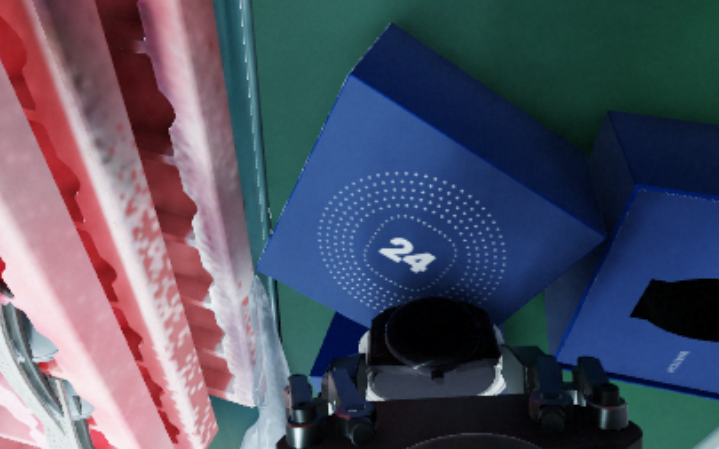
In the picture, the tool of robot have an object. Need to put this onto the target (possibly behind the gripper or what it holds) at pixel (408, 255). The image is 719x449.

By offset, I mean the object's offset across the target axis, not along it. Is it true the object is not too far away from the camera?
No
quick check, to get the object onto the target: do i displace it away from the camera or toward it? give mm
toward the camera, 19 mm
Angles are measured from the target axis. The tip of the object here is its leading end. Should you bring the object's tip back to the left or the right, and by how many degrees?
The right, 13°
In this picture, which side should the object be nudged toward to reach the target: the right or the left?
It should be nudged toward the left.
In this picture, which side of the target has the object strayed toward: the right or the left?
It has strayed toward the right.
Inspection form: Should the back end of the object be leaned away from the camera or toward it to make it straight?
The back end should be leaned 3° away from the camera.
